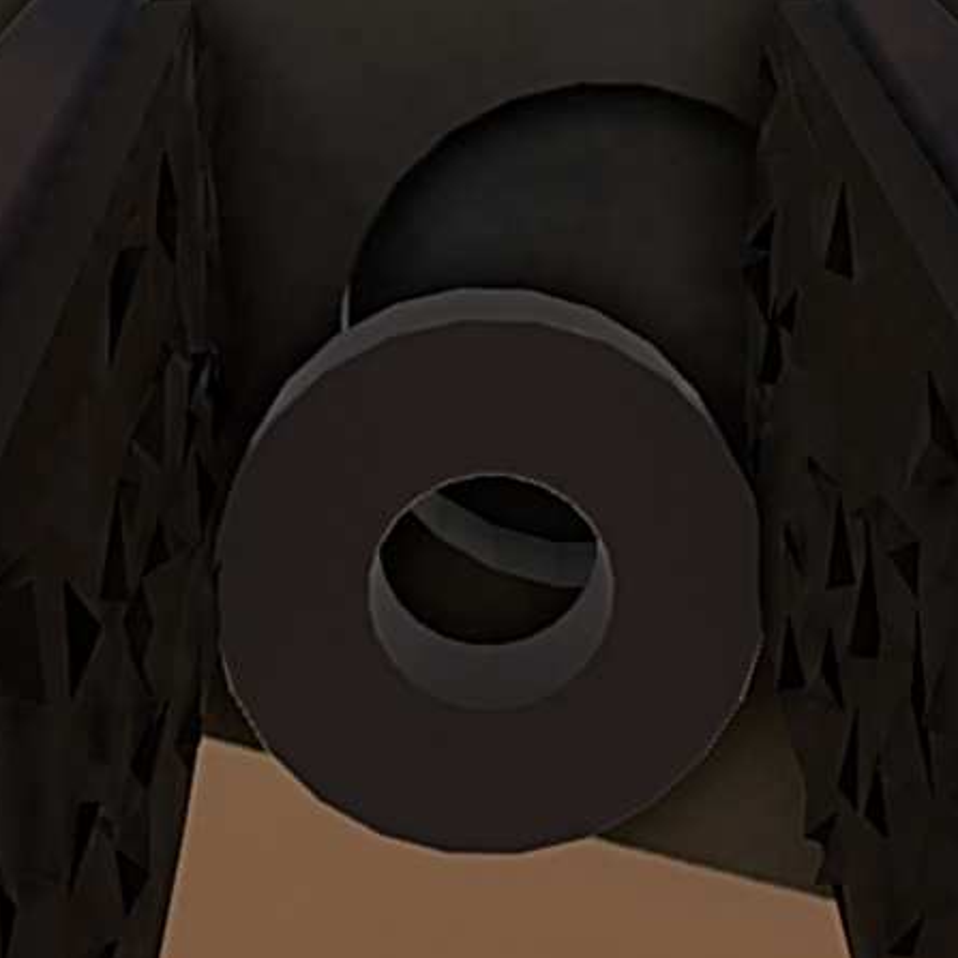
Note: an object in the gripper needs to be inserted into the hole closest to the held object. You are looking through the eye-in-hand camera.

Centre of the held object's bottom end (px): (488, 535)
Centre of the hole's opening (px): (603, 344)
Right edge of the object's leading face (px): (738, 502)
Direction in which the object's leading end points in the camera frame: [-0.05, -0.19, 0.98]
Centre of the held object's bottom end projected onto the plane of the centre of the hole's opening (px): (487, 508)
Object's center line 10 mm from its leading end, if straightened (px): (491, 621)
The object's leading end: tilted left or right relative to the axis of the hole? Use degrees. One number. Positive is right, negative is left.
-1
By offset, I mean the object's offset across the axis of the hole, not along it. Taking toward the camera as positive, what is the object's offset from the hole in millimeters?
-7.2 mm
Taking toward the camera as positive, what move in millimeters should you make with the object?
7.2 mm
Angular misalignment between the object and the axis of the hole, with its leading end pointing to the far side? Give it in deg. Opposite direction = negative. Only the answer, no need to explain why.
+6
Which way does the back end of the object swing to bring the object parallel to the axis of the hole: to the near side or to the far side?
Far side
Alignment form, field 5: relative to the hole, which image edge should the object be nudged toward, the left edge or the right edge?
Right edge
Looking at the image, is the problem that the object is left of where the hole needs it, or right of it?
It's left of it.
